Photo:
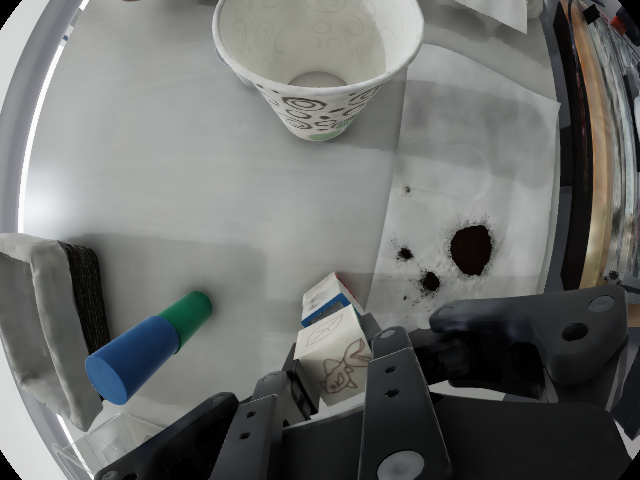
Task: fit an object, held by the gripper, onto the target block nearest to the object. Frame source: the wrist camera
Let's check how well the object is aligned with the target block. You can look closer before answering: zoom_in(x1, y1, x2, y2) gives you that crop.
zoom_in(260, 260, 400, 400)
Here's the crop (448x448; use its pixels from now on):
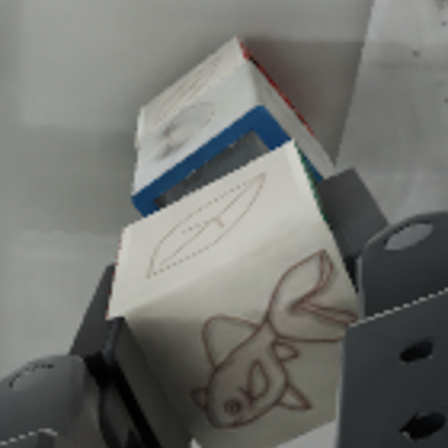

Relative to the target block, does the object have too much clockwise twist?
Yes.

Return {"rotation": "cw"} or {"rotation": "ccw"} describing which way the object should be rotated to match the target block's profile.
{"rotation": "ccw"}

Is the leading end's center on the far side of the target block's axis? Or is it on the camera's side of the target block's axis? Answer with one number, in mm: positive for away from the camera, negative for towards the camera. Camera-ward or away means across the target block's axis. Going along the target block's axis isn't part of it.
0

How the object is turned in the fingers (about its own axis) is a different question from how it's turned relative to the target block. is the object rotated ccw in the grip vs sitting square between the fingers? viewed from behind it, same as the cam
yes

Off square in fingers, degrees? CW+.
-6°

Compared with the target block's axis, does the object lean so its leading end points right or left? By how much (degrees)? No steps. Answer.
right, 1°

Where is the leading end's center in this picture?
(252, 257)

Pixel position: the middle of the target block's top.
(244, 211)

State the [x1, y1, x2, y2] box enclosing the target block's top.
[127, 100, 358, 309]

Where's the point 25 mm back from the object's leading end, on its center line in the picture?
(264, 338)

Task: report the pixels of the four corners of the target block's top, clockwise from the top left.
(127, 199), (262, 100), (358, 219), (226, 309)

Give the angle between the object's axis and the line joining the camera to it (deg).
27°

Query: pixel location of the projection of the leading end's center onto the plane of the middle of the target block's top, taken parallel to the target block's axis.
(244, 211)

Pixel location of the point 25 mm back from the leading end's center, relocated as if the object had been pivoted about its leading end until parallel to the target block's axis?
(266, 341)

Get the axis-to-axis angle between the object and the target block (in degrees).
1°
